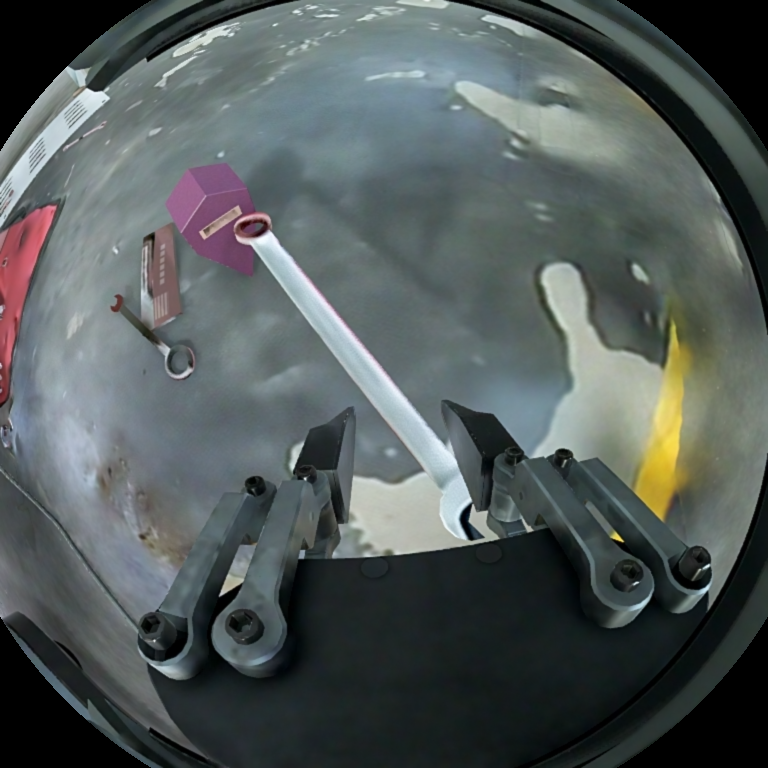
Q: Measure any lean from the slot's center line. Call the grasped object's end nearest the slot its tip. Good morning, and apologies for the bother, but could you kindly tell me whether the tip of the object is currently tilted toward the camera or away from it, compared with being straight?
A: Away
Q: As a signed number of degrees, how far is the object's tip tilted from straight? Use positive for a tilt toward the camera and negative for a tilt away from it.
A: -9°
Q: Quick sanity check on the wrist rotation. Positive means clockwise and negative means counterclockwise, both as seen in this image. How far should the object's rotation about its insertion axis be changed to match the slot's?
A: -7°
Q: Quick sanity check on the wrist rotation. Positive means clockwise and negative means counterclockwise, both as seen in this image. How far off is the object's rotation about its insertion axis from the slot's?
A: 7°
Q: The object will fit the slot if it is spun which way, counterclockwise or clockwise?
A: counterclockwise
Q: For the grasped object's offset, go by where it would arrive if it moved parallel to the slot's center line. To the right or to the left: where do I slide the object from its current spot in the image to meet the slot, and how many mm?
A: To the left, 14.2 mm
